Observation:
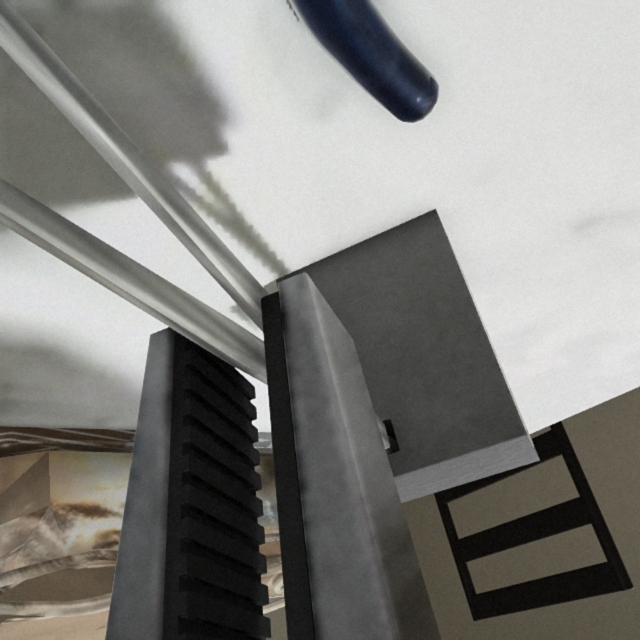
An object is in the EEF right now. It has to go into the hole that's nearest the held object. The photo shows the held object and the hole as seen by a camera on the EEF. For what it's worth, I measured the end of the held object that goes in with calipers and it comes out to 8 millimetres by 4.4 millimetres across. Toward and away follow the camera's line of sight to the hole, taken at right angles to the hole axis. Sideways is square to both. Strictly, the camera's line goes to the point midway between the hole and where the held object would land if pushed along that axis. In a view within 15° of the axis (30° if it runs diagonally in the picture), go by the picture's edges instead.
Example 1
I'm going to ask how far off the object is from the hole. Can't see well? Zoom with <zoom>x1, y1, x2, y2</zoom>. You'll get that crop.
<zoom>340, 380, 440, 480</zoom>
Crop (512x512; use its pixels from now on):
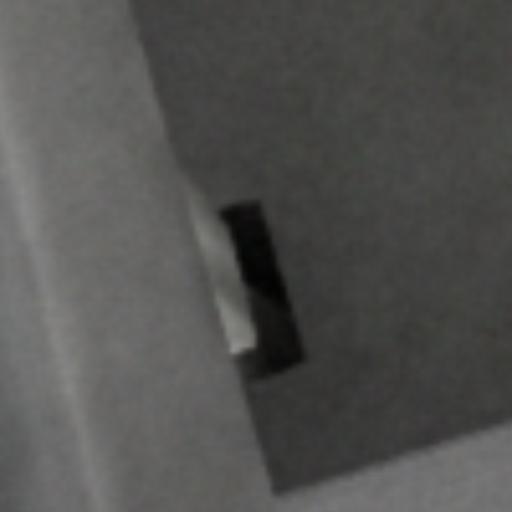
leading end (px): [219, 295]
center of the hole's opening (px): [234, 294]
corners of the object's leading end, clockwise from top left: [179, 240], [227, 224], [259, 351], [210, 367]
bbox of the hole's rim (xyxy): [163, 195, 307, 396]
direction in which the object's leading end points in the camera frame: [0.41, 0.42, 0.81]
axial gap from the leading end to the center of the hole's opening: 2.4 mm
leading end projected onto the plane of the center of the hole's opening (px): [233, 303]

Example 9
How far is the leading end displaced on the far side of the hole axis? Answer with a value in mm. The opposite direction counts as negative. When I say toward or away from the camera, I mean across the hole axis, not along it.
-0.2
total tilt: 4.5 deg
